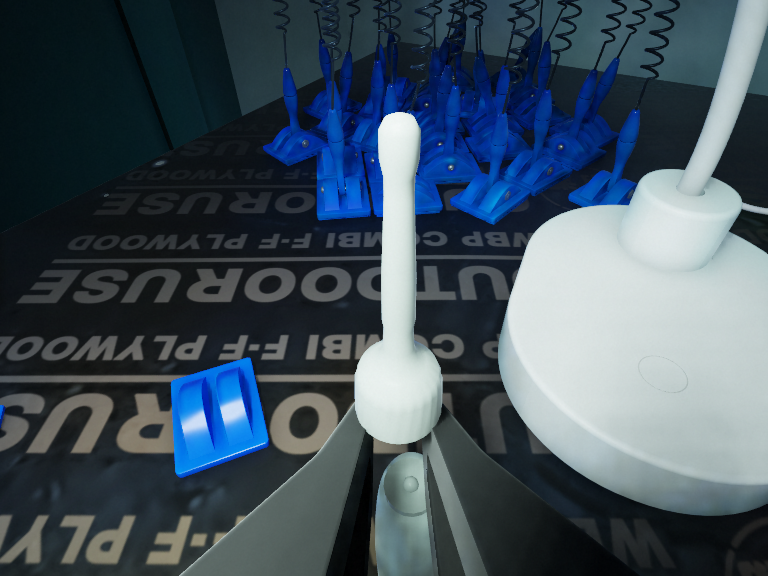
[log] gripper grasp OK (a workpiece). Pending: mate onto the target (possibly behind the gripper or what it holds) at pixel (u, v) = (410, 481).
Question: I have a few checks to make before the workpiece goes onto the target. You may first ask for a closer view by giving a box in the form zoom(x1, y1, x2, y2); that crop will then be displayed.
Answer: zoom(250, 270, 530, 550)
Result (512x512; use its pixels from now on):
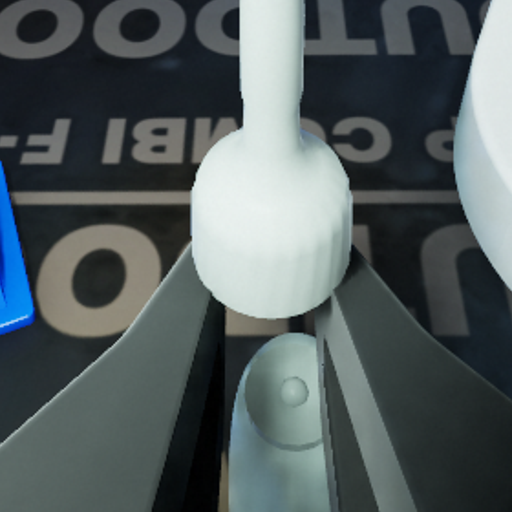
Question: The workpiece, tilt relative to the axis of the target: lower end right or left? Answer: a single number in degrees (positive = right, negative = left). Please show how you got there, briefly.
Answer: Lower end at [271, 246]
30 mm back along its center line: [271, 56]
If it were straight, that would be at [272, 63]
The difference has a component of 0.9 px left
At about 11.15 px/mm, that's 0.9 / 11.15 = 0.1 mm
Its top leans asin(0.1 / 30) = 0° that way
=> 0
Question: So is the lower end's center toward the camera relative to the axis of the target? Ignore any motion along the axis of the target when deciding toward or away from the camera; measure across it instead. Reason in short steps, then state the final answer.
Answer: Lower end at [271, 246], target at [294, 386]
Gap along the axis ≈ 27.1 mm
Pushed straight on, it lands at [270, 353]
Its miss has a component of 31.7 px away from the camera
Scale that way ≈ 7.28 px/mm
Offset = 31.7 / 7.28 = 4.4 mm
=> no
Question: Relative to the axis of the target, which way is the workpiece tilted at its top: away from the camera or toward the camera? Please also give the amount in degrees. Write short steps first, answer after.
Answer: Lower end at [271, 246]
30 mm back along its center line: [271, 56]
If it were straight, that would be at [272, 63]
The difference has a component of 7.1 px away from the camera
At about 7.92 px/mm, that's 7.1 / 7.92 = 0.9 mm
Its top leans asin(0.9 / 30) = 2° that way, so its lower end points toward the camera
=> away, 2°
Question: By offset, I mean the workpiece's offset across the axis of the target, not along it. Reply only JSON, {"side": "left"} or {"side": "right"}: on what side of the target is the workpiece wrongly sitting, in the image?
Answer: {"side": "left"}
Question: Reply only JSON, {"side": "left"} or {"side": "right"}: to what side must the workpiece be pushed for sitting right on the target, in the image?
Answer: {"side": "right"}
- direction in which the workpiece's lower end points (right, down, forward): [0.02, 0.75, 0.66]
